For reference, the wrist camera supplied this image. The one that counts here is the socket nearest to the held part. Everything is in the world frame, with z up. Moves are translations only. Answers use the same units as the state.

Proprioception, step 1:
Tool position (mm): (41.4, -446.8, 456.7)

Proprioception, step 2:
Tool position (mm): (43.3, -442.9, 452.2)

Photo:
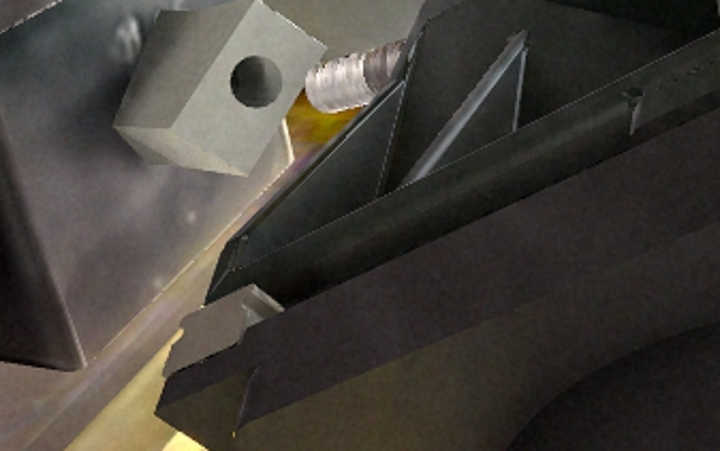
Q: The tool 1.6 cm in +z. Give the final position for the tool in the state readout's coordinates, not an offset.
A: (43.3, -442.9, 468.2)
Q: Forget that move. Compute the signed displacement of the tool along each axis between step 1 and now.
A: (1.9, 3.9, -4.5)
